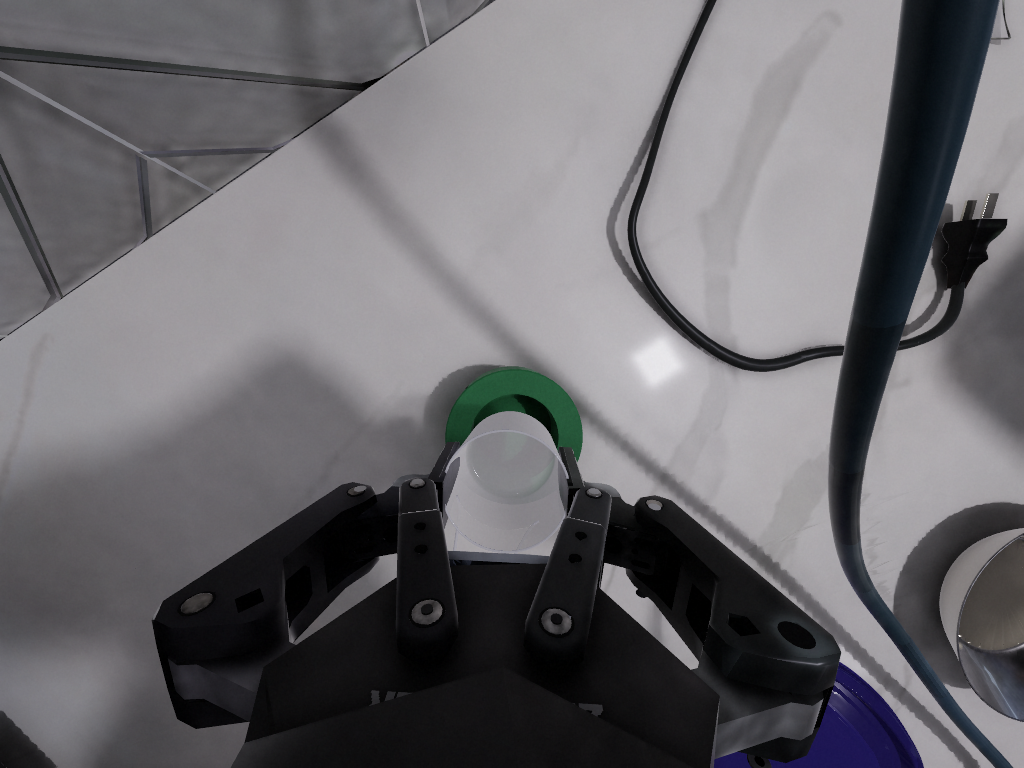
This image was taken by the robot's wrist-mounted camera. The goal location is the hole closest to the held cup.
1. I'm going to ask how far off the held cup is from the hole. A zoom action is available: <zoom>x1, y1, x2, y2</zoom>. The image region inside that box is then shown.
<zoom>380, 370, 580, 570</zoom>
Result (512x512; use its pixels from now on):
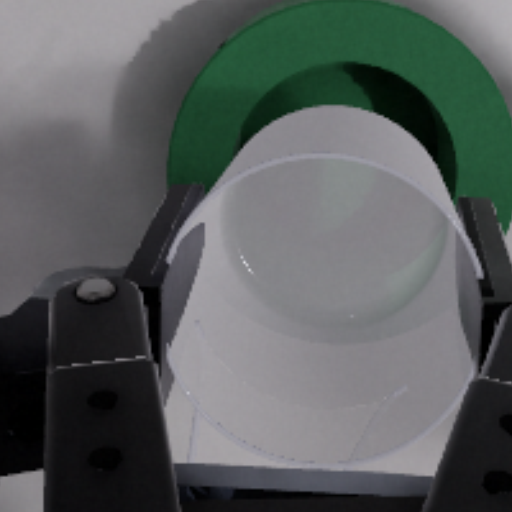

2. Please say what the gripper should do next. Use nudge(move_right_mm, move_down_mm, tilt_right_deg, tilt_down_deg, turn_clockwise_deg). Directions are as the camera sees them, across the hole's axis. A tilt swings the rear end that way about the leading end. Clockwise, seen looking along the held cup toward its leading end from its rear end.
nudge(2.6, -4.7, 4, -2, 0)

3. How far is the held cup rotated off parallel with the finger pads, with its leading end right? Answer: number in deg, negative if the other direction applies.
0

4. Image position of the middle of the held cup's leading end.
(334, 214)

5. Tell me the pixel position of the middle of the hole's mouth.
(344, 174)

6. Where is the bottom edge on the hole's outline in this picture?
(344, 285)

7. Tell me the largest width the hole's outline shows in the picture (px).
227 px

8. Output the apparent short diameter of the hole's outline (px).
221 px

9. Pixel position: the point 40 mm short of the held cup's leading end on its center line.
(324, 293)

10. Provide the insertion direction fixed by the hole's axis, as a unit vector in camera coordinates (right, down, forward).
[-0.04, -0.09, 1.00]

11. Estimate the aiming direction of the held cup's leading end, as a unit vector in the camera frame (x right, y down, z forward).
[0.03, -0.12, 0.99]

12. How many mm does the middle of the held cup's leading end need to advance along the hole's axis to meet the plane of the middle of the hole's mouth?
Unclear from nearly end-on: roughly 0 to 20 mm. A side view would settle it.

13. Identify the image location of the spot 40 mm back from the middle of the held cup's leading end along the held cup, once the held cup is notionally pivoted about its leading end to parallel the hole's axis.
(343, 285)

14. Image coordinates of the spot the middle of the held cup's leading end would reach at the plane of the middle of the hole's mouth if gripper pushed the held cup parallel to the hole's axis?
(332, 197)
